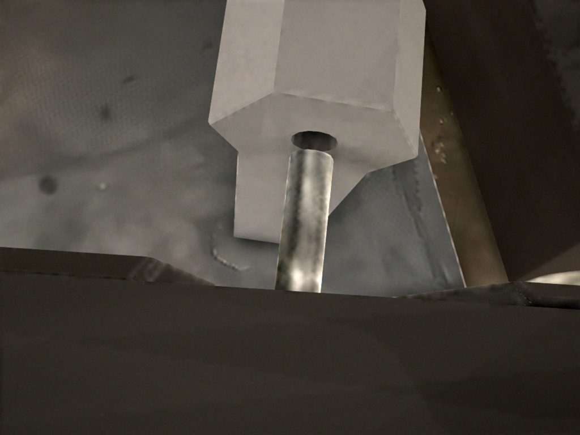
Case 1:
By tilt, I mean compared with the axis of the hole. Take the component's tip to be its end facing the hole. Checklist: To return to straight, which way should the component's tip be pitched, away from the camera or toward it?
The tip should be pitched 3° away from the camera.
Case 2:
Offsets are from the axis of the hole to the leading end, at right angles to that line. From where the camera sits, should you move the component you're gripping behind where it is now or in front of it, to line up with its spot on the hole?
In front
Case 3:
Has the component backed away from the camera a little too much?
Yes
